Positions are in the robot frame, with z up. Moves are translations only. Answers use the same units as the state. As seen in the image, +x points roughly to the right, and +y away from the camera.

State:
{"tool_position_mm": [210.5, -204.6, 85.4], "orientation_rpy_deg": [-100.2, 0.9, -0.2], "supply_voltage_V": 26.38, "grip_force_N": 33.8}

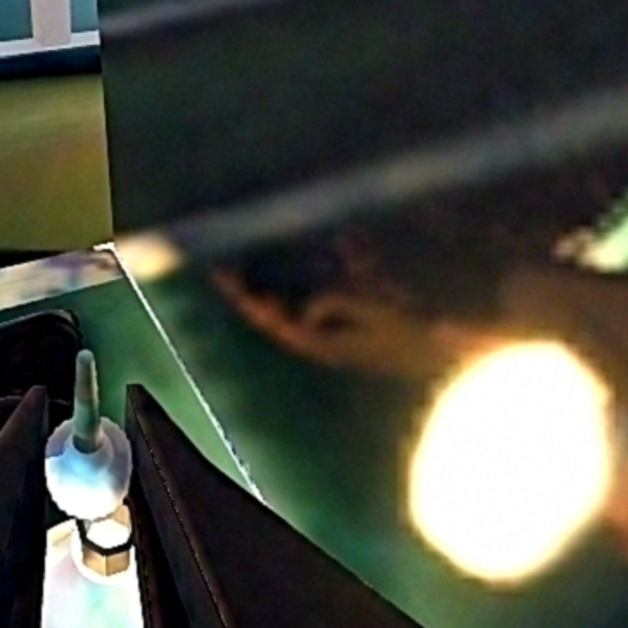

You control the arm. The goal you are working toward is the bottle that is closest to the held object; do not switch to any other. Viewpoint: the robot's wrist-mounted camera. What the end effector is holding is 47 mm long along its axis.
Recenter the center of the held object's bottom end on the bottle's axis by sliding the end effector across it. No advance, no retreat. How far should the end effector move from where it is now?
[3.4, -7.4, 0.0]
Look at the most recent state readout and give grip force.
33.8 N
